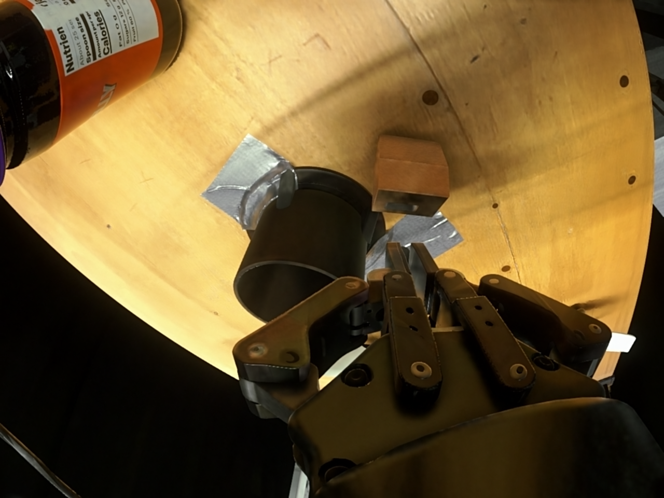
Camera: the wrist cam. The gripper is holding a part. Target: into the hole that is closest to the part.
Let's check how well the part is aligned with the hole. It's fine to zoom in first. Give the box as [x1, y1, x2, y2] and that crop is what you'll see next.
[340, 170, 440, 270]
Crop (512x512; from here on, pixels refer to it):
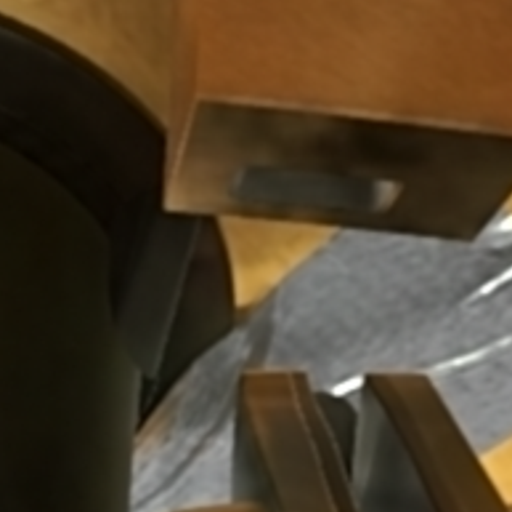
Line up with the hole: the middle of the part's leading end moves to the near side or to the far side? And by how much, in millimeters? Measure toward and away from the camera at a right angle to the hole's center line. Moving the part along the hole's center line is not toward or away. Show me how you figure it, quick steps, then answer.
Leading end at [315, 393], hole at [314, 190]
Gap along the axis ≈ 19.2 mm
Pushed straight in, it lands at [321, 228]
Its miss has a component of 38.4 px to the far side
Scale that way ≈ 3.3 px/mm
Offset = 38.4 / 3.3 = 11.6 mm
Answer: 11.6 mm to the near side
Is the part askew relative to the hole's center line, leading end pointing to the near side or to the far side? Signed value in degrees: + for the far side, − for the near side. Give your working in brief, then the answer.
If it were straight, the part would be seen about 75° from end-on
It's seen about 74° from end-on
Its tail end leans 75 - 74 = 1° to the near side, so its leading end points to the far side
Answer: 1
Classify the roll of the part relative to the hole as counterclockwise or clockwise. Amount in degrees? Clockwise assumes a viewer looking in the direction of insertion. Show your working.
Across its leading end, its midline runs from [281, 391] to [347, 395]
Matched to the hole, that would run from [280, 393] to [349, 394]
So it's rolled about 9° clockwise
Answer: 9 degrees clockwise
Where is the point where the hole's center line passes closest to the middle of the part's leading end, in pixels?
[307, 364]
